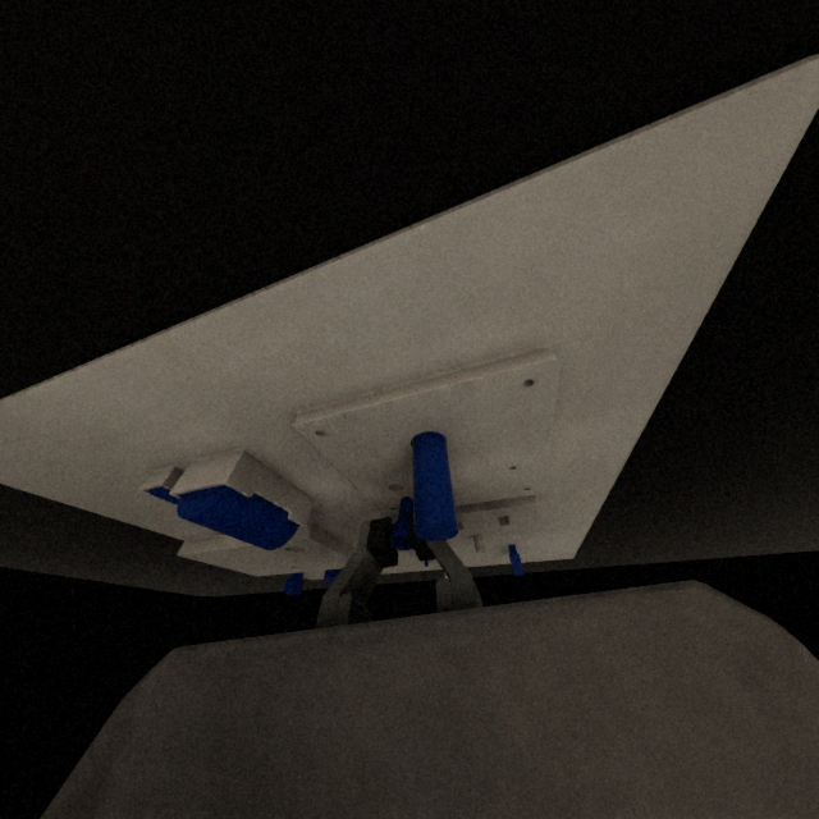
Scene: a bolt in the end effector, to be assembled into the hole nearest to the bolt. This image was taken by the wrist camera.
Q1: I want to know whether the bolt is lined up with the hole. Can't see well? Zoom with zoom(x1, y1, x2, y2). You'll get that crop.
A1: zoom(360, 450, 490, 580)
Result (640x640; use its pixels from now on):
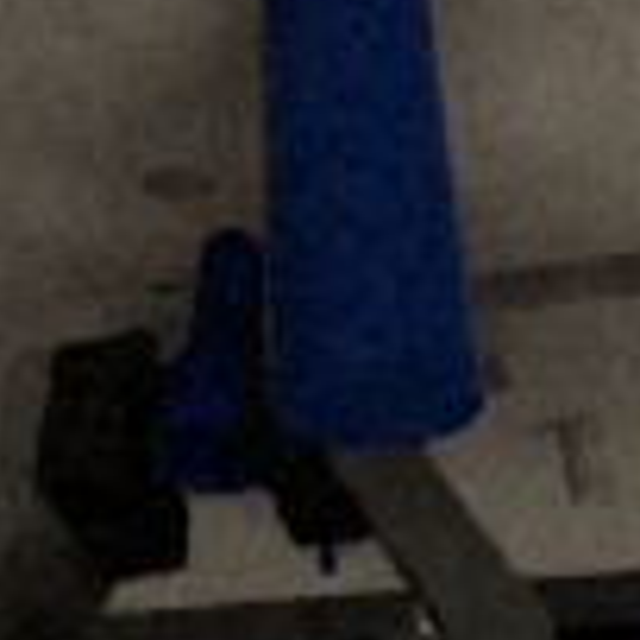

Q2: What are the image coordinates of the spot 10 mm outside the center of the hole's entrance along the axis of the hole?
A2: (173, 265)

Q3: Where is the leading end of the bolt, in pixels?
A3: (234, 255)

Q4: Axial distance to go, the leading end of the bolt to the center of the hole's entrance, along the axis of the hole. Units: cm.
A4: 0.79 cm

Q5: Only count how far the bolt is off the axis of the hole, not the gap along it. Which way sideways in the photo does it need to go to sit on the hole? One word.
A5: left

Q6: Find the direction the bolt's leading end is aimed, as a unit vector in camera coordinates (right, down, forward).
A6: [0.08, -0.34, 0.94]

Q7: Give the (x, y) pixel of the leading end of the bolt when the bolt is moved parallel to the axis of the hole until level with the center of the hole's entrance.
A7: (234, 193)

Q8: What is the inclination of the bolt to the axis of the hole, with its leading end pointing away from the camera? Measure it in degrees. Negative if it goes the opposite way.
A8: 25

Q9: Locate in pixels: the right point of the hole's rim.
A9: (211, 186)

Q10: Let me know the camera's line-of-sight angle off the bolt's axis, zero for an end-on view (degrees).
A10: 41

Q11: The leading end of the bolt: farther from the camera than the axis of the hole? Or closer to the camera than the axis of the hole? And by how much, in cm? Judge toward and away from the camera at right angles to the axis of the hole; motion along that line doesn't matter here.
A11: 0.19 cm farther

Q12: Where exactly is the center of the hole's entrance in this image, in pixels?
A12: (176, 185)

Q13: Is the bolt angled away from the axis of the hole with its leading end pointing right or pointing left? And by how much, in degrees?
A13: 5° right

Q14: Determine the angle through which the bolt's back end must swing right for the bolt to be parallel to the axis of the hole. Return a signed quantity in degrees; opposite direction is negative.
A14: 5

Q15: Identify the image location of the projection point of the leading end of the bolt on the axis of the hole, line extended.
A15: (173, 248)

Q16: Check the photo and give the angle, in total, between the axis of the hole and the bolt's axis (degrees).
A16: 26
